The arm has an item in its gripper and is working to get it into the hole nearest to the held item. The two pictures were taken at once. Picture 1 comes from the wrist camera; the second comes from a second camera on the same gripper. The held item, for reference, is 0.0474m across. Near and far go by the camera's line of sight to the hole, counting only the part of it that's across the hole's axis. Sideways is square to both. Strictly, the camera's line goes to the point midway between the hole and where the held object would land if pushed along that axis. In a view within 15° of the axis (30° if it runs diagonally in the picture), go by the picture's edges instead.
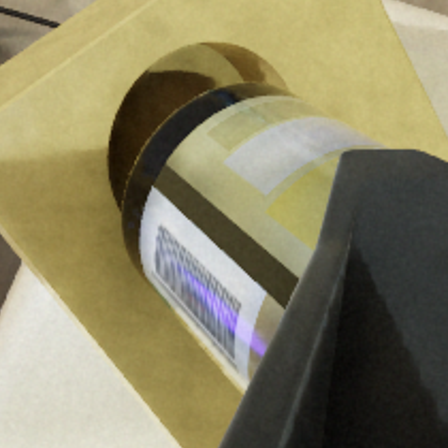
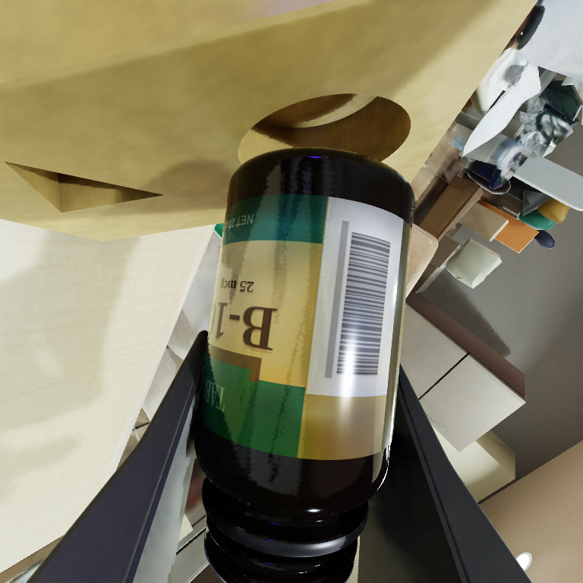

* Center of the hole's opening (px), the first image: [211, 150]
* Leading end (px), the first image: [223, 187]
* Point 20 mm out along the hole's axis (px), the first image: [258, 165]
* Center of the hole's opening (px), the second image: [322, 150]
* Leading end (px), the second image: [320, 191]
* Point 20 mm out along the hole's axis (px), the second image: [329, 219]
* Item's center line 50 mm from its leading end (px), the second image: [298, 380]
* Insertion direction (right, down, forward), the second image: [-0.11, -0.99, 0.02]
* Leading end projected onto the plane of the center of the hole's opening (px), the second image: [314, 140]
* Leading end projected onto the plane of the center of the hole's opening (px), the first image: [192, 174]

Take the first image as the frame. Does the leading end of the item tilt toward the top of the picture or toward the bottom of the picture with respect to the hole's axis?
Up

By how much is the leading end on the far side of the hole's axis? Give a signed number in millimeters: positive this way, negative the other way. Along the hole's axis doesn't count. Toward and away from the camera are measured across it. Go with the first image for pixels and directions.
-2

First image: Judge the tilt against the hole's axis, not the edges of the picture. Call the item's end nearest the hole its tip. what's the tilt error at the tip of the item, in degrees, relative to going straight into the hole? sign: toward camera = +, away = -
+8°

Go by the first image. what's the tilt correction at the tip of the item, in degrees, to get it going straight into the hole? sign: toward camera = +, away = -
-8°
